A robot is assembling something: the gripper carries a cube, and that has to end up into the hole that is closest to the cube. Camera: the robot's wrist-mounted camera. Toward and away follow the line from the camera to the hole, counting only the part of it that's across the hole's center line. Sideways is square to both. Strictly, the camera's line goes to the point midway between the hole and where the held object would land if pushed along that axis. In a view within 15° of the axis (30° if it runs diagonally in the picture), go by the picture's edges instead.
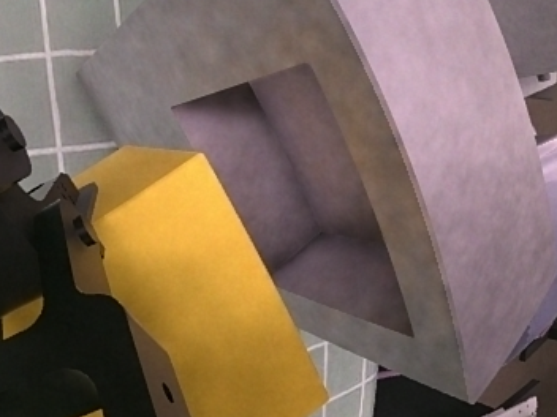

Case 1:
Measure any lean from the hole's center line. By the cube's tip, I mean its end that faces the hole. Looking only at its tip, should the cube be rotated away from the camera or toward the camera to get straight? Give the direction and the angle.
Away from the camera, 6.2°

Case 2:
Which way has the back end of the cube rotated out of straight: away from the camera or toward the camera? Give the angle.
Away from the camera, 6.2°

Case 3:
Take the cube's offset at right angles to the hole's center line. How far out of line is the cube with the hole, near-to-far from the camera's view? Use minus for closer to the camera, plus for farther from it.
+6.6 mm

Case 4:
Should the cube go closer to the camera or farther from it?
Closer
